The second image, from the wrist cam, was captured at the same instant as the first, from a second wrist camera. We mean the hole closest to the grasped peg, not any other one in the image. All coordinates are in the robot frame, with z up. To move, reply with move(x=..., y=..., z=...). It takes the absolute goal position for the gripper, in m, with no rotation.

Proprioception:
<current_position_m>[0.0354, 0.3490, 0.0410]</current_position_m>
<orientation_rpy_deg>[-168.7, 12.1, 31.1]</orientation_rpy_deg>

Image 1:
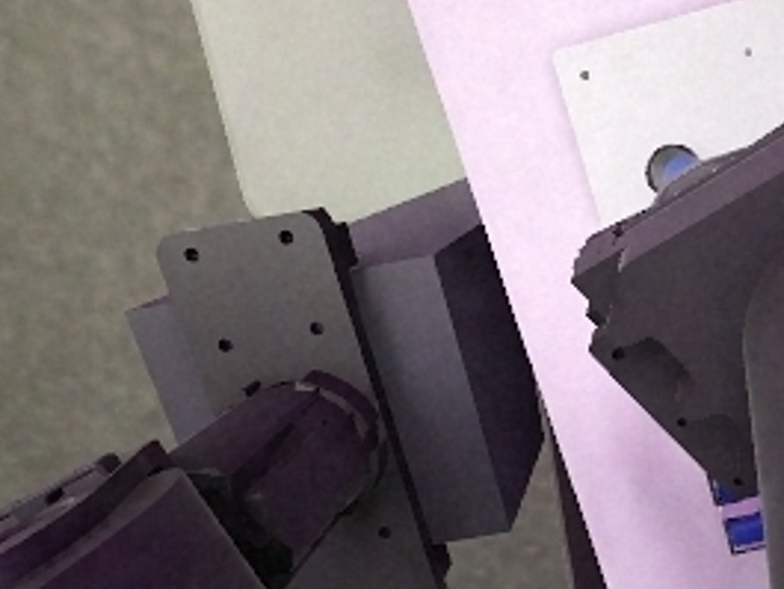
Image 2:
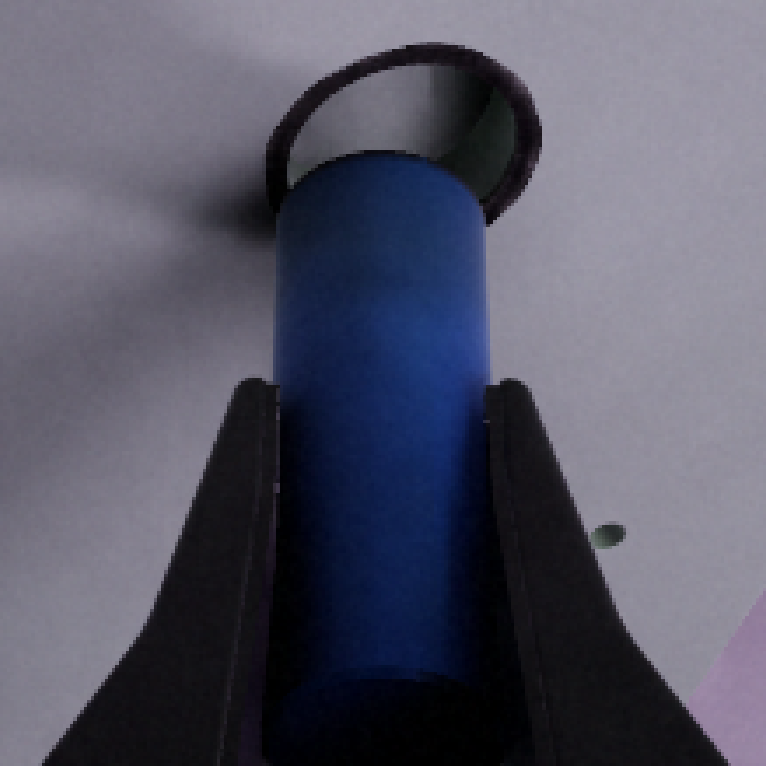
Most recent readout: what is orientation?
[-168.7, 12.1, 31.1]
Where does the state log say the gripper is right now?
[0.0354, 0.3490, 0.0410]
